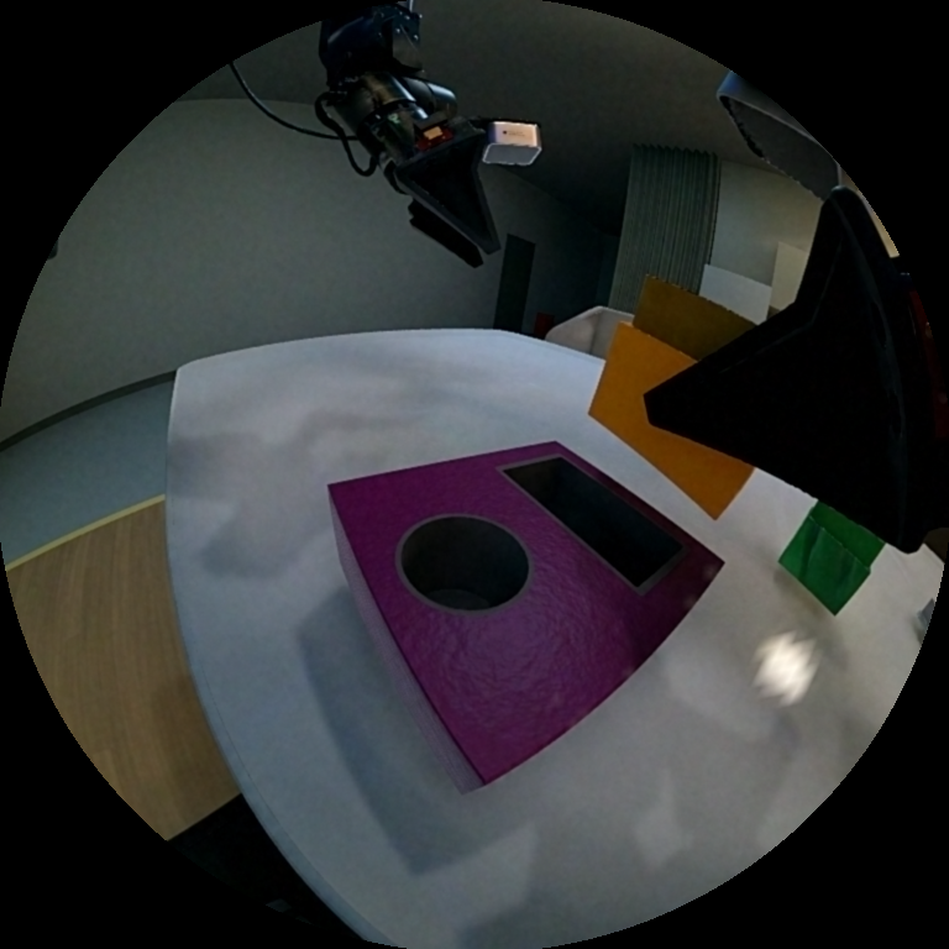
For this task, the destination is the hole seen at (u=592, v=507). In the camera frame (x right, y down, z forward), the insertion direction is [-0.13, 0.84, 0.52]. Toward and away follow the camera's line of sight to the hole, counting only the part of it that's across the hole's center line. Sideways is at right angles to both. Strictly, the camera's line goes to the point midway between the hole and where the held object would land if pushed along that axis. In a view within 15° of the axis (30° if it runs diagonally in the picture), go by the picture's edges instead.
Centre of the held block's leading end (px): (666, 452)
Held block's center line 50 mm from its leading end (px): (723, 330)
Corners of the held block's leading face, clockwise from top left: (586, 413), (628, 405), (739, 493), (715, 522)
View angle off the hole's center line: 59°
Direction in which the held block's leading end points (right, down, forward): [-0.14, 0.75, 0.65]
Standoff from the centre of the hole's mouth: 20.6 mm
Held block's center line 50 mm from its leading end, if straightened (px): (709, 324)
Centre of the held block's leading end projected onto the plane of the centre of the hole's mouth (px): (647, 497)

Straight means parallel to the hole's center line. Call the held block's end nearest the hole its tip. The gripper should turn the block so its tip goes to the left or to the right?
So the tip goes to the right.

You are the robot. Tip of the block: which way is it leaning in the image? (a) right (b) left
b

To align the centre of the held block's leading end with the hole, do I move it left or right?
Left

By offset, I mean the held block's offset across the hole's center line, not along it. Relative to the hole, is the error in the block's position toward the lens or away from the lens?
Away from the lens

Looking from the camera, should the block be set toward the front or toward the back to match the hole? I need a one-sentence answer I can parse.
It should be set toward the front.

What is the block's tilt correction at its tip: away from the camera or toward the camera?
The tip needs 7° toward the camera.

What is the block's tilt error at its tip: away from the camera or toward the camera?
The tip is off by 7° away from the camera.
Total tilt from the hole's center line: 9°
